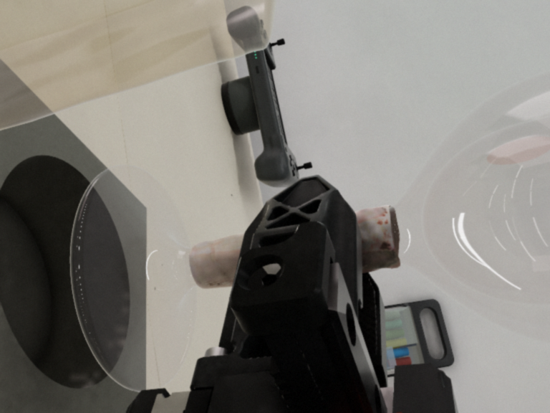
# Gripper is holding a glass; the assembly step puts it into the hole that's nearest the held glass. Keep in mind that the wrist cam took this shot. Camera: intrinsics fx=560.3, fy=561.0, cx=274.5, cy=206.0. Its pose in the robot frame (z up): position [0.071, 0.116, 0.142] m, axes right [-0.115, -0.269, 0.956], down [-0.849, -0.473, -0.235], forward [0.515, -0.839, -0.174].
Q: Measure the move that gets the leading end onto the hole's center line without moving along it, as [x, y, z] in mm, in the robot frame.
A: [5.8, 4.1, 0.0]

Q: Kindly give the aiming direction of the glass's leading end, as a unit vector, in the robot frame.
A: [0.11, -0.06, -0.99]

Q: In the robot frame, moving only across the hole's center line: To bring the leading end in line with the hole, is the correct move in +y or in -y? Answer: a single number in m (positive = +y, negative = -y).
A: 0.004

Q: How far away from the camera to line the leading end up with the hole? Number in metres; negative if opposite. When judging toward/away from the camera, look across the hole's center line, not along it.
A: -0.001

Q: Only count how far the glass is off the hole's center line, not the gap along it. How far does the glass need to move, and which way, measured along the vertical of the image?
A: 7 mm toward the top

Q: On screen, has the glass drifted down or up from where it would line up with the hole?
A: Down

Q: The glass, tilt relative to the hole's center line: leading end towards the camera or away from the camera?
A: Away

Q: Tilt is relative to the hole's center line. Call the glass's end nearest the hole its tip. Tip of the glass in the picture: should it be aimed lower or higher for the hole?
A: lower
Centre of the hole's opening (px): (73, 268)
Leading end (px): (141, 275)
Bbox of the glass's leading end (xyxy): [68, 165, 191, 392]
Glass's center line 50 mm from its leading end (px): (296, 250)
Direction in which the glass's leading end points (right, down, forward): [-0.94, 0.17, 0.28]
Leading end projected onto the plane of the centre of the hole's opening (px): (79, 289)
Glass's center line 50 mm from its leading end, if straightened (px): (298, 238)
